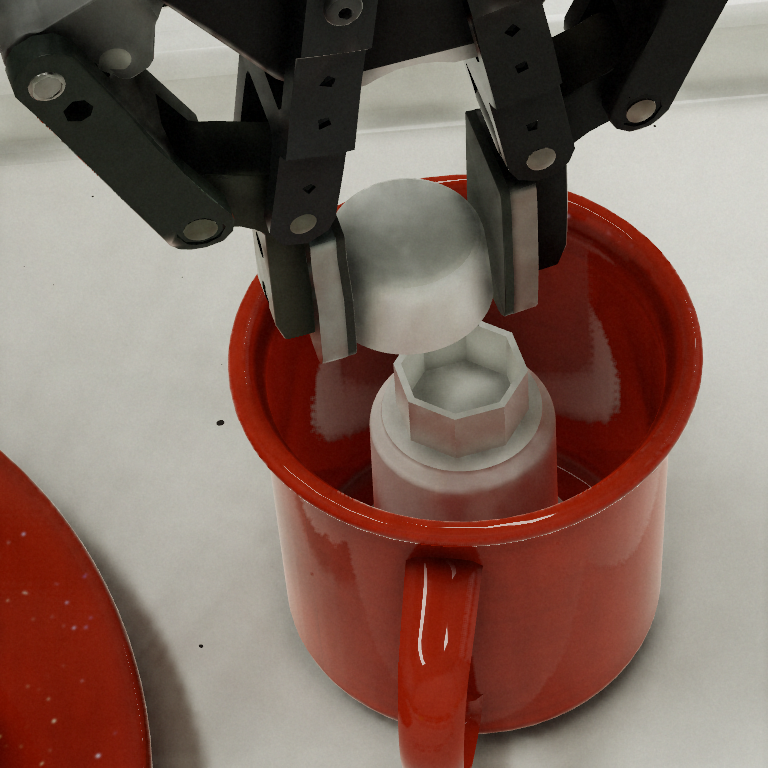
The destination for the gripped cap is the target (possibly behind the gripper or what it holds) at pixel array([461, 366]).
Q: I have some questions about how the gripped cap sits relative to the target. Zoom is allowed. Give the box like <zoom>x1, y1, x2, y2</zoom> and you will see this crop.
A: <zoom>180, 140, 610, 570</zoom>
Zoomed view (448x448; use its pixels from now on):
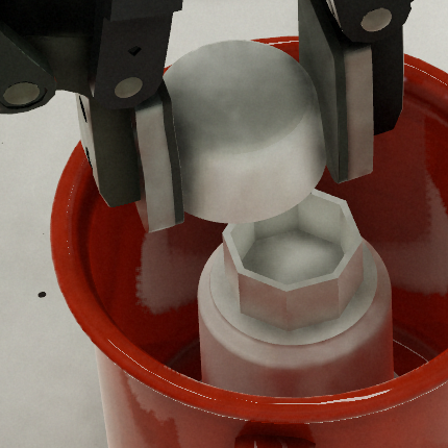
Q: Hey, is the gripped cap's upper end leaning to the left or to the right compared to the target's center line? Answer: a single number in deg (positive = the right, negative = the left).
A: -0.8
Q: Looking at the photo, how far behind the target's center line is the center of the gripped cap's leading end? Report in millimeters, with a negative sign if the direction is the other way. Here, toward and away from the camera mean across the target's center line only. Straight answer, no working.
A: -4.7
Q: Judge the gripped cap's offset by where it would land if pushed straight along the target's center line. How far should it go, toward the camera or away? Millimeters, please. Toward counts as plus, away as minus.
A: -4.7 mm
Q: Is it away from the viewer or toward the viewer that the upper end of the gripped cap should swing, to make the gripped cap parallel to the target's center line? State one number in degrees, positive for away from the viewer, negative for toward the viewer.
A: +0.9
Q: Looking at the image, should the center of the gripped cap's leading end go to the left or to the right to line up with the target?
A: Right
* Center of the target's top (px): (293, 236)
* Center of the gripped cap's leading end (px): (238, 154)
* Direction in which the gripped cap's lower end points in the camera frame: [0.06, 0.62, 0.79]
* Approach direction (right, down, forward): [0.05, 0.63, 0.78]
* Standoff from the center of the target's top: 29.9 mm
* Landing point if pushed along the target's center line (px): (244, 258)
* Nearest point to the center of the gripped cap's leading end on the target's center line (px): (289, 131)
